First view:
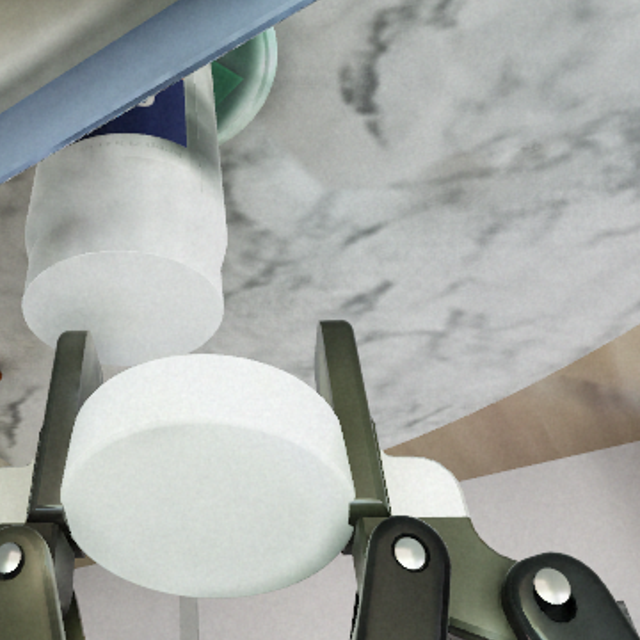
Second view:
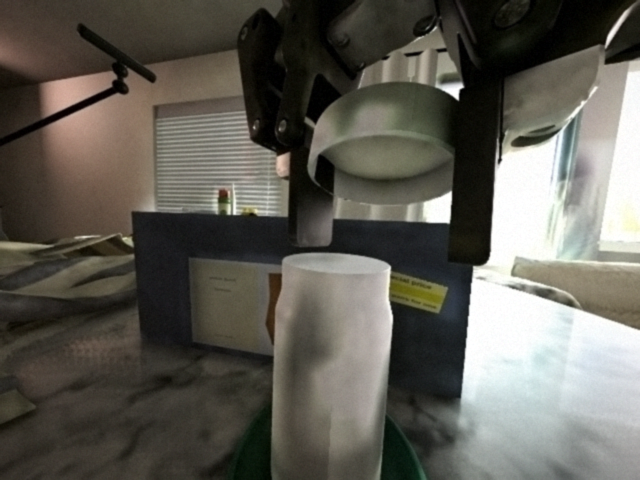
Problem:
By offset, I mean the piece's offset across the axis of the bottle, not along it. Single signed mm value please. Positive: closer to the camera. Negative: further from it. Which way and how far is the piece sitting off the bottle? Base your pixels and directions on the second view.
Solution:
9
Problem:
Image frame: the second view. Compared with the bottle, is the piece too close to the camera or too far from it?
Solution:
Too close
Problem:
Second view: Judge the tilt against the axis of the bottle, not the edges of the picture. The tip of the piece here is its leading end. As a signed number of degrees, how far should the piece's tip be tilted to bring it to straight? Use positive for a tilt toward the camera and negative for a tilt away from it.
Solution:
-13°
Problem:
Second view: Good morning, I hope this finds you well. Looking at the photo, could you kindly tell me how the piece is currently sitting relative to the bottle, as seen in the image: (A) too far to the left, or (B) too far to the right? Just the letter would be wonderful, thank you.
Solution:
B
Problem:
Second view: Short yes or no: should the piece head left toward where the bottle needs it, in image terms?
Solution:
Yes
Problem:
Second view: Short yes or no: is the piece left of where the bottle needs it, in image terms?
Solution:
No
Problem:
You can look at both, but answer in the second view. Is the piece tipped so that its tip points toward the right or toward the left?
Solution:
Its tip points toward the left.
